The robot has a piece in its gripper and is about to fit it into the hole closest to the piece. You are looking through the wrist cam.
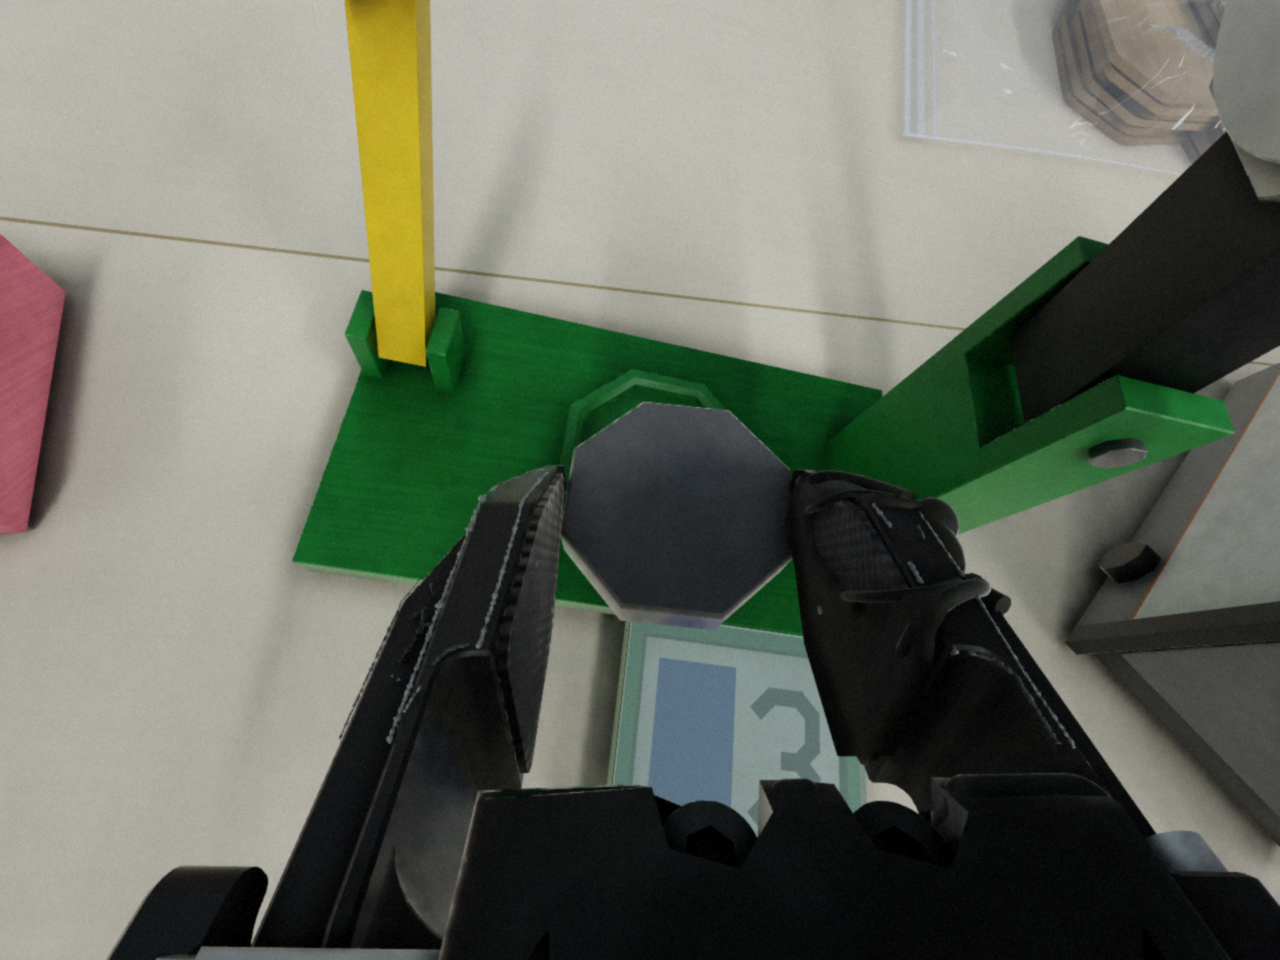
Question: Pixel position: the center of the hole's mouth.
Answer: (659, 458)

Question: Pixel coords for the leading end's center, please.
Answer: (674, 521)

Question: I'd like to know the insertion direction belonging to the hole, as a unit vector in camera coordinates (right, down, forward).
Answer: [-0.20, 0.36, 0.91]

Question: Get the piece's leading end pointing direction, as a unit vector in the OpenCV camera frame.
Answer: [-0.04, 0.44, 0.90]

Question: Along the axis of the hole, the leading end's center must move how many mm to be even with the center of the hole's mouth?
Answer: 28 mm

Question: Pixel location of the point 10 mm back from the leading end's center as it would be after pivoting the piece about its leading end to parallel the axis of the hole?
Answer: (687, 506)

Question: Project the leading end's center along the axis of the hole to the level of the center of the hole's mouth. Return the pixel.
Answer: (645, 553)

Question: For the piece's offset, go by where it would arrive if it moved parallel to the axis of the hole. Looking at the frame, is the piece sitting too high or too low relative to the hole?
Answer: Too low

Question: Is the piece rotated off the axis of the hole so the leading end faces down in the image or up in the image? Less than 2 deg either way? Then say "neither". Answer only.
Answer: Down

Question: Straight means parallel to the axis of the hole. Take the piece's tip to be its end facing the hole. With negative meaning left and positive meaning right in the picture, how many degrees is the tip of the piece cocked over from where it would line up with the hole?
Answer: 9°

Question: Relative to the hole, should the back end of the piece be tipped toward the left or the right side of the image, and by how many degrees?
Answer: Toward the right side, 9 degrees

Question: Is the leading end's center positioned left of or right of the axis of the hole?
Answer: Left

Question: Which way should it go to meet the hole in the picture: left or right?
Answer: Right

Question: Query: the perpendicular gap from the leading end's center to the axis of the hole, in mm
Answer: 28

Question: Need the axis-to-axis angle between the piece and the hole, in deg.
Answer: 10
